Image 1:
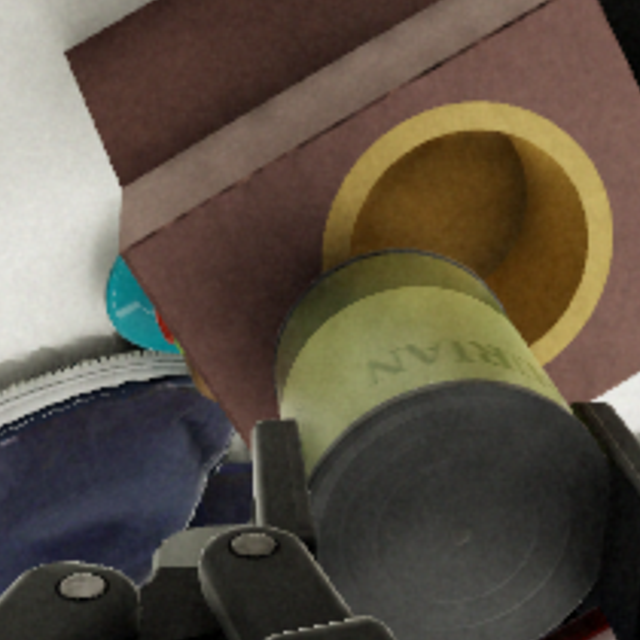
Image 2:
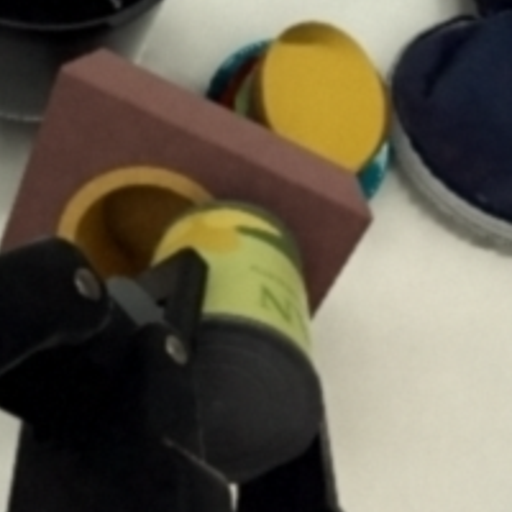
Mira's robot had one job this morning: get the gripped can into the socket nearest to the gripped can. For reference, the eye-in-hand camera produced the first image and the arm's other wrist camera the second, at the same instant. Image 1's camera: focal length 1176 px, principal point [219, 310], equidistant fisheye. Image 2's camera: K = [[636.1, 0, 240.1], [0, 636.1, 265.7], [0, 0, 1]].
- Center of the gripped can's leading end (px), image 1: [394, 364]
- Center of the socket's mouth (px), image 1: [472, 252]
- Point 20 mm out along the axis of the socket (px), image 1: [504, 287]
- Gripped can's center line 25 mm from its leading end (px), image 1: [416, 423]
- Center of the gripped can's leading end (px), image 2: [227, 270]
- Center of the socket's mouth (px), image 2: [148, 256]
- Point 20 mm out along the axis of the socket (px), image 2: [134, 286]
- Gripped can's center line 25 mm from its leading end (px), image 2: [223, 315]
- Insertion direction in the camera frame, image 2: [0.05, -0.42, 0.91]
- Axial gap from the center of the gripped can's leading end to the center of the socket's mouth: 5 mm
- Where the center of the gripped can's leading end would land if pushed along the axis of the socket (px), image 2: [228, 263]
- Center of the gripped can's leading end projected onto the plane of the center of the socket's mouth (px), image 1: [388, 354]
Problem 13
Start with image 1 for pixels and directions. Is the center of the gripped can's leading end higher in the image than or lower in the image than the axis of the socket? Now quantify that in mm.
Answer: 19 mm lower
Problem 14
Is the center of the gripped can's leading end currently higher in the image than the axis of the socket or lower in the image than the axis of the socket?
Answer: Lower
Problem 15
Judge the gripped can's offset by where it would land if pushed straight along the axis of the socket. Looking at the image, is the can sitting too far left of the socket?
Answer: Yes
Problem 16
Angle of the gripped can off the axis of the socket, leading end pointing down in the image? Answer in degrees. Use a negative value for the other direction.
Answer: 0
